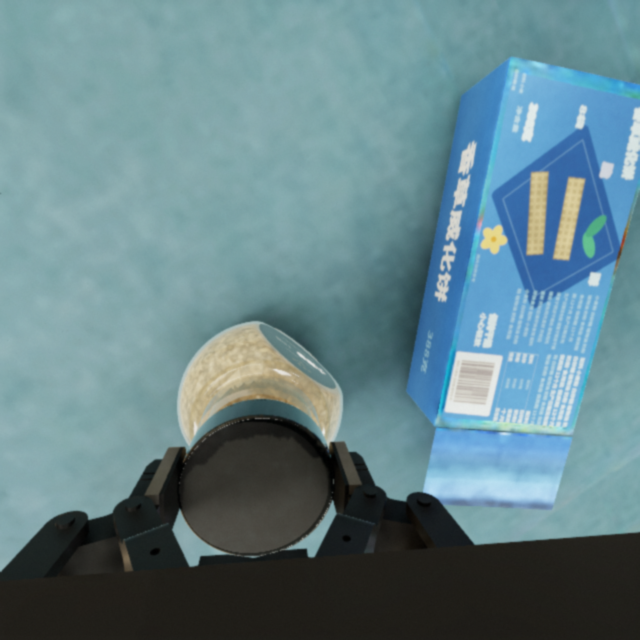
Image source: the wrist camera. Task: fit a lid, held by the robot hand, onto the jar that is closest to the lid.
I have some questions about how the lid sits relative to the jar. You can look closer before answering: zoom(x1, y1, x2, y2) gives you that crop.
zoom(130, 320, 410, 600)
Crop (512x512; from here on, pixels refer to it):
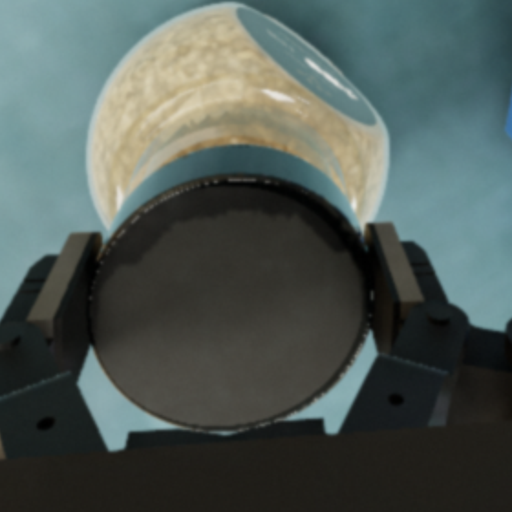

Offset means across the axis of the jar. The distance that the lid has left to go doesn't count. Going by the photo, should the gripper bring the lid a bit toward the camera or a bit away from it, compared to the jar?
A bit toward the camera, 6 mm.

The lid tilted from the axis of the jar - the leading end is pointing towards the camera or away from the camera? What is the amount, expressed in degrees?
0.8° away

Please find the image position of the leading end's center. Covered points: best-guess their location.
[236, 265]

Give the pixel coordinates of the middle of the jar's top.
[236, 235]

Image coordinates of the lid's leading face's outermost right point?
[363, 266]

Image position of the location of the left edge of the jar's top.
[114, 232]

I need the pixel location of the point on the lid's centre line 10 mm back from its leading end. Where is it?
[235, 287]

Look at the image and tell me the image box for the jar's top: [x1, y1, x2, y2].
[116, 125, 353, 338]

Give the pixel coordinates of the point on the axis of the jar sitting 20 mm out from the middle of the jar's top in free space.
[233, 280]

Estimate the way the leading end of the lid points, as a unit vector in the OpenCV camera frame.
[-0.13, -0.18, 0.97]

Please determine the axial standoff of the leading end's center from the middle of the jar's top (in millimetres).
4

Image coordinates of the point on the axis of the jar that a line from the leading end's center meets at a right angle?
[236, 243]

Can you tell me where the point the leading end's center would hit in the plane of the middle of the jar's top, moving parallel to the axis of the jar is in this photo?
[237, 256]

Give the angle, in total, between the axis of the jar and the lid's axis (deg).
1.1
